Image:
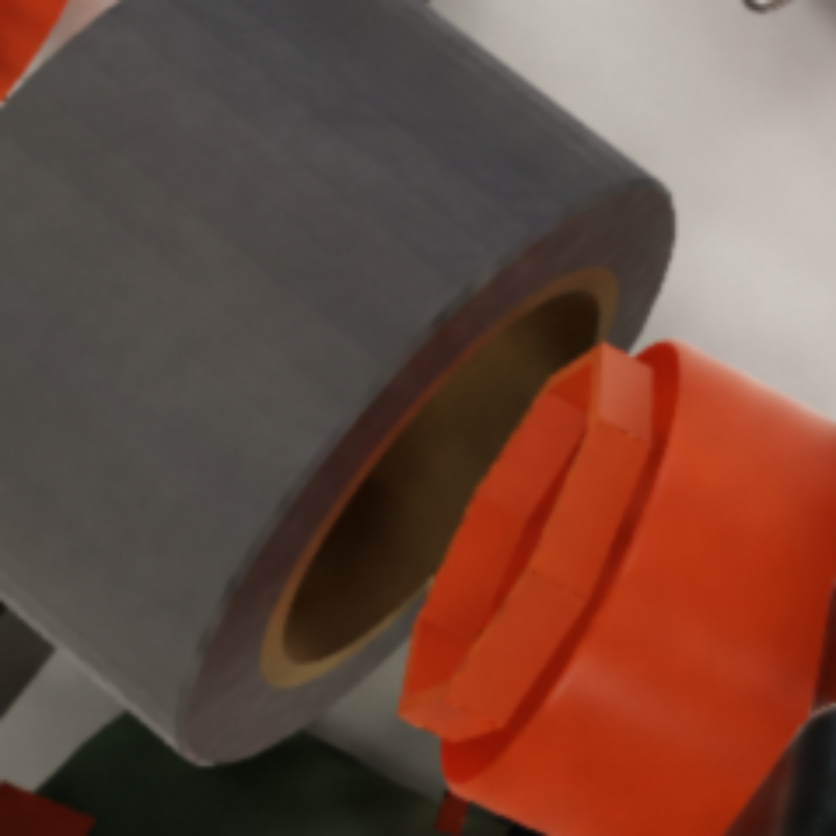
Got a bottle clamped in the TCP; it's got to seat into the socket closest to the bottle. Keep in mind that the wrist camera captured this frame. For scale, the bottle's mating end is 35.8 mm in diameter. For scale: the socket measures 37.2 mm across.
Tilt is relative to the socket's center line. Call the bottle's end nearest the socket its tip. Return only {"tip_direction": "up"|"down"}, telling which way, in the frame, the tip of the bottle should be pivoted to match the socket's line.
{"tip_direction": "up"}
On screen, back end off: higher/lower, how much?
Higher, 12°
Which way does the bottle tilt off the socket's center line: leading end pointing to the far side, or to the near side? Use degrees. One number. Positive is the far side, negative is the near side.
-25
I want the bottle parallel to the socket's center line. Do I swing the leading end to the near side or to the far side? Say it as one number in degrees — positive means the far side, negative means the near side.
25
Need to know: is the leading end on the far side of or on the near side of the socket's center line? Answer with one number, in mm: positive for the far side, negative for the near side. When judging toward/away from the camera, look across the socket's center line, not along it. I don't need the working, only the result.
-20
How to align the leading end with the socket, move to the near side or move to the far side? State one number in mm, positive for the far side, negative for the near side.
20
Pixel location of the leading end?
(500, 527)
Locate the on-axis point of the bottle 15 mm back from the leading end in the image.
(682, 619)
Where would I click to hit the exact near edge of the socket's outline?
(397, 436)
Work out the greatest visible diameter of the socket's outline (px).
475
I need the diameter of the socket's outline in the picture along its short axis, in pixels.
119
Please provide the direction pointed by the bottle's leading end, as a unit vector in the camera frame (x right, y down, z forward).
[-0.84, -0.47, -0.28]
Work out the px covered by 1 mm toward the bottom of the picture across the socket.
12.7
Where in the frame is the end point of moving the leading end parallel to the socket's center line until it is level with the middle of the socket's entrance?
(389, 438)
